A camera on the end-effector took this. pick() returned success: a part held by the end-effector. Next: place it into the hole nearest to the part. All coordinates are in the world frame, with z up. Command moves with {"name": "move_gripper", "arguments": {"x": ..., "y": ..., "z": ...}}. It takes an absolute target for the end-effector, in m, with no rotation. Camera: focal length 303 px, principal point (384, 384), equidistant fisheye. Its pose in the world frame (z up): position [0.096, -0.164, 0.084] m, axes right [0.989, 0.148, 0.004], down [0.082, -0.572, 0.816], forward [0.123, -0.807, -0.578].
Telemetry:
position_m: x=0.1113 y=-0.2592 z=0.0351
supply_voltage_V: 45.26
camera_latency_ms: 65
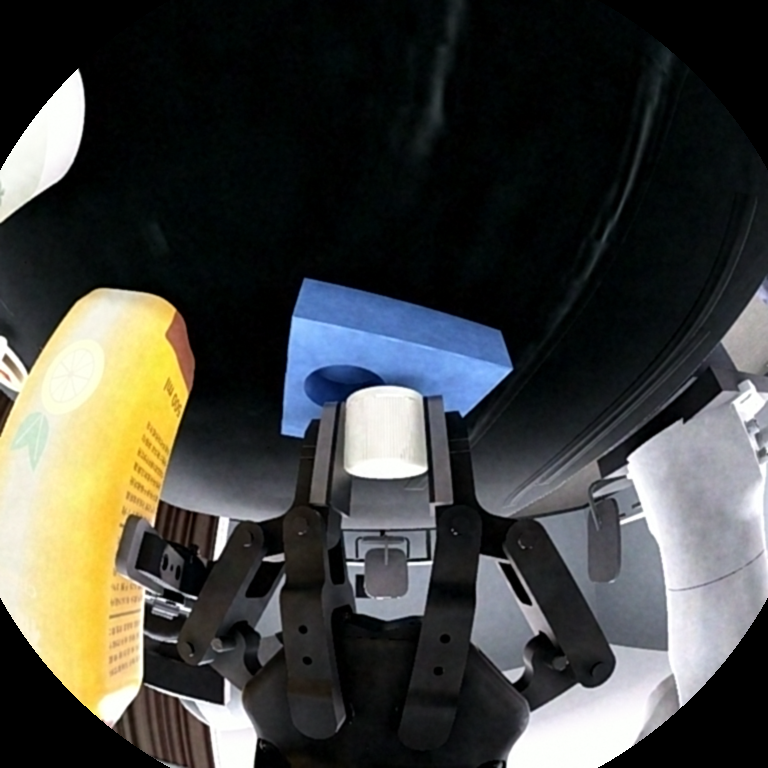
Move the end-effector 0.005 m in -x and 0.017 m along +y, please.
{"name": "move_gripper", "arguments": {"x": 0.1063, "y": -0.2422, "z": 0.0351}}

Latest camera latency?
65 ms
